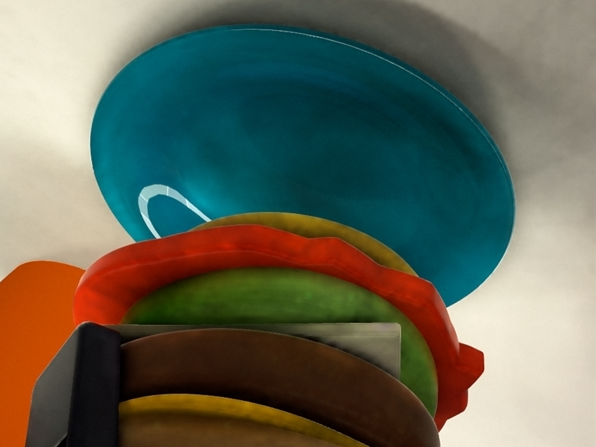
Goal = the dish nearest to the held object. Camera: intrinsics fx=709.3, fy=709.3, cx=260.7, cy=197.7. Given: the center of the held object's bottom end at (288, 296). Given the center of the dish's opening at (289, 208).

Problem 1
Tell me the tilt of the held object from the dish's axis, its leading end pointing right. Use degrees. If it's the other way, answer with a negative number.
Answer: -5
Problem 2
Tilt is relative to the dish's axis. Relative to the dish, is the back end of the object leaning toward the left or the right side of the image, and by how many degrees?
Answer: Toward the right side, 5 degrees
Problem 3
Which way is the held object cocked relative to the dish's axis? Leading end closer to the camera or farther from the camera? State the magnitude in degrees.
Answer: farther, 1 degree
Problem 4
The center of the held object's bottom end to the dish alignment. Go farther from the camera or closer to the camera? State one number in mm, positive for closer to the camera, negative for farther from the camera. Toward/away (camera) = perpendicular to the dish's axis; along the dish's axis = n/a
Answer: 4.7
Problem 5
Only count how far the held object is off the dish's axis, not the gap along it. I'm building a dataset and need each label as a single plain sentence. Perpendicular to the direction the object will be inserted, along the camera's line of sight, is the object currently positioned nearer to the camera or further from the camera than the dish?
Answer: It is positioned further from the camera.
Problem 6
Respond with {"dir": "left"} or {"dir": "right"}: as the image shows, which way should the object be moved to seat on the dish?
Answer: {"dir": "left"}
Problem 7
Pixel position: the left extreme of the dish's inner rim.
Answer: (106, 154)
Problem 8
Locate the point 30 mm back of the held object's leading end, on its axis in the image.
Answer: (267, 424)
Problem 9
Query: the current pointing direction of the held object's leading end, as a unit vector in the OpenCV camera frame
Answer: [0.17, -0.73, 0.66]
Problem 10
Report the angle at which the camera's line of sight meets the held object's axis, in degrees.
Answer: 56 degrees
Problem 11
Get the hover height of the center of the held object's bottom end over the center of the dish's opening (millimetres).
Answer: 20.6 mm
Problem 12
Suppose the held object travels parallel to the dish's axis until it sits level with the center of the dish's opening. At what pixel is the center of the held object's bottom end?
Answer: (308, 226)
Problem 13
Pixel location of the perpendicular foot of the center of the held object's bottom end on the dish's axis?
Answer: (268, 277)
